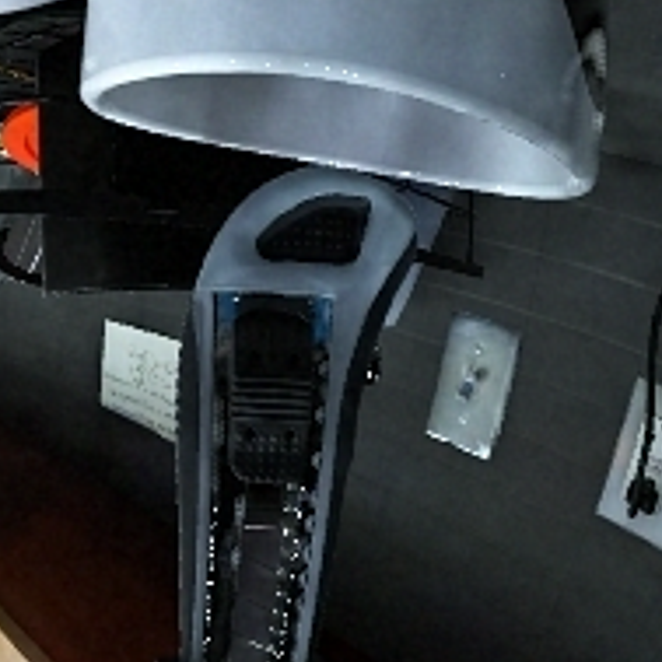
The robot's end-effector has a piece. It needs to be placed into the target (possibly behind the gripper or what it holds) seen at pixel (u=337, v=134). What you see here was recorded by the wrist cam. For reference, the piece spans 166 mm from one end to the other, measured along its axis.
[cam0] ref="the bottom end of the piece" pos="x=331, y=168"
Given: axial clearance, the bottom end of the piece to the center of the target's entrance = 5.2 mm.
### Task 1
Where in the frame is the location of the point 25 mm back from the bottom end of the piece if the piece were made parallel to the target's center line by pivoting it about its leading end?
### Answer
x=315, y=292

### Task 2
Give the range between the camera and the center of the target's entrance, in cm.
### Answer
12.3 cm

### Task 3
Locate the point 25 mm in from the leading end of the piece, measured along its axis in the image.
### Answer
x=327, y=294

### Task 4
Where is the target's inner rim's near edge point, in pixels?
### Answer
x=343, y=81

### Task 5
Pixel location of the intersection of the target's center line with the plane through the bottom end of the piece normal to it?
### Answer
x=334, y=162

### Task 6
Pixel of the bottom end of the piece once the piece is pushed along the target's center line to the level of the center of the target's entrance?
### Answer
x=334, y=143

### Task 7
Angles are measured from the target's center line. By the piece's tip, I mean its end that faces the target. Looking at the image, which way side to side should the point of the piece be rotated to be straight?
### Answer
Right

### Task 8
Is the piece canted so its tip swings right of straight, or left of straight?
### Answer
Left

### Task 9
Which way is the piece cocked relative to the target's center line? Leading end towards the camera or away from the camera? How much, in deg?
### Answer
1 deg away

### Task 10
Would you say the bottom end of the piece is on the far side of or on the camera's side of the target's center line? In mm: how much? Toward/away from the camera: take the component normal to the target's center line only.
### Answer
Can't tell exactly from this view: somewhere between 3.0 mm to the camera's side and 14.0 mm to the far side. I'd look again from closer, or from another side.
